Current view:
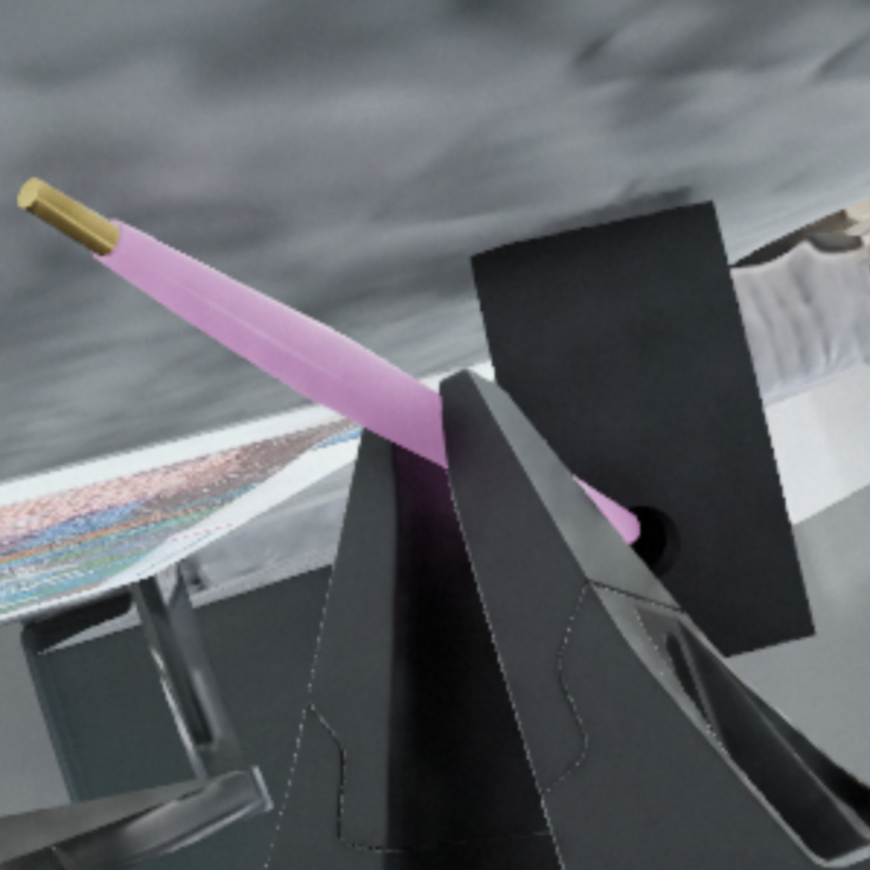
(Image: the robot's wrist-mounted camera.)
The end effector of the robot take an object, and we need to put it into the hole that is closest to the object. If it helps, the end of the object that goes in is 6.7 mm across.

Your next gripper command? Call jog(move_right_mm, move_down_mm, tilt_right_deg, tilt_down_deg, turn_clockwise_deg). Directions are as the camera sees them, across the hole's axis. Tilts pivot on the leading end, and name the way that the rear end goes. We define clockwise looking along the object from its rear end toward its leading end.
jog(2.8, 2.3, 24, 12, 0)
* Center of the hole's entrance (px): [642, 543]
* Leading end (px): [625, 529]
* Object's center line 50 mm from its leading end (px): [470, 447]
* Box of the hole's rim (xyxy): [604, 506, 680, 581]
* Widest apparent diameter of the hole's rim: 77 px
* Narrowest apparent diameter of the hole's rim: 75 px
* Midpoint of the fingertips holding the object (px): [435, 394]
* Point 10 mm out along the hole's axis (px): [646, 545]
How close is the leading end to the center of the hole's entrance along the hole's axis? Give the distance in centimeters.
Hard to tell from nearly end-on: probably 0.00 to 1.00 cm. A side view would help.
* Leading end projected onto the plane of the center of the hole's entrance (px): [625, 529]
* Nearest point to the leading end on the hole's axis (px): [643, 544]
